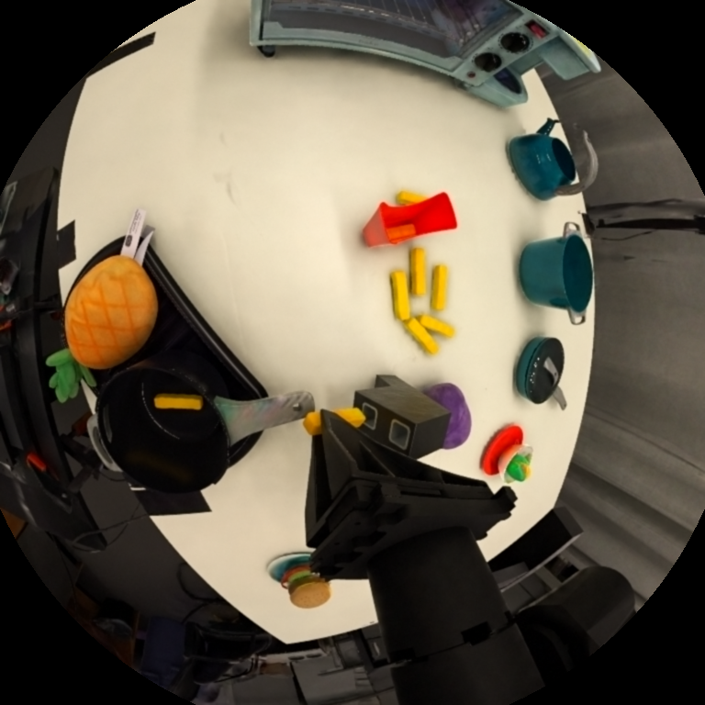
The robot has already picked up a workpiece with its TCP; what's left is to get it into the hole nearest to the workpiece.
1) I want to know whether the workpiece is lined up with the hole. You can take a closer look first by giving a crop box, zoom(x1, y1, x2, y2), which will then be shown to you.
zoom(320, 360, 420, 460)
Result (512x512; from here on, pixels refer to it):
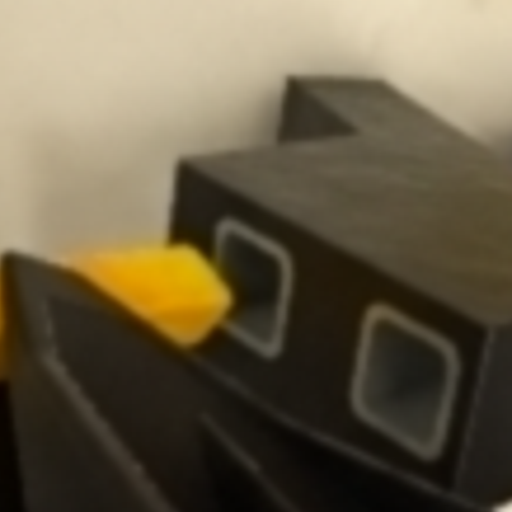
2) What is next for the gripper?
Swing the workpiece's rear end 13.1 degrees further from the camera, pivoting on its leading end. Turn it 25.1 degrees anticlockwise, as seen from its rear end. Then push it straight in.
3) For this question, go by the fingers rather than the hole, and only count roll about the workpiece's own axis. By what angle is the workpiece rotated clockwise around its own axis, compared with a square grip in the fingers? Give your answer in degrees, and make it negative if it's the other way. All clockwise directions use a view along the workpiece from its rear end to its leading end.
+5.5
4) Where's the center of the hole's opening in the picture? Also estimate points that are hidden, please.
(248, 287)
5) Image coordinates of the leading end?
(202, 294)
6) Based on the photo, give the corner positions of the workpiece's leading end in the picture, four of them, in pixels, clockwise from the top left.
(199, 245), (241, 297), (206, 342), (166, 290)
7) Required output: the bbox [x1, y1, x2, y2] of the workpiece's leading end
[166, 245, 241, 342]
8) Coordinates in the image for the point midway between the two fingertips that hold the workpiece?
(25, 299)
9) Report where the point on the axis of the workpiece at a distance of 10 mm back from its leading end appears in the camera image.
(159, 300)
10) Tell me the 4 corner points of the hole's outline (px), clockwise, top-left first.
(224, 225), (286, 261), (272, 349), (213, 311)
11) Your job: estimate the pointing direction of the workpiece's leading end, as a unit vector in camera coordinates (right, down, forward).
[0.67, 0.08, 0.74]
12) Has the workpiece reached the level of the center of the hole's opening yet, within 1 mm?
No
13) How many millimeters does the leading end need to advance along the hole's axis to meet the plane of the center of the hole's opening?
9 mm
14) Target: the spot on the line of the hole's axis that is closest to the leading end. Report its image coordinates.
(201, 296)
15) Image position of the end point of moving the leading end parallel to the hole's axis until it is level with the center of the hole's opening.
(249, 284)
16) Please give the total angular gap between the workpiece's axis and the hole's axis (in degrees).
13.2
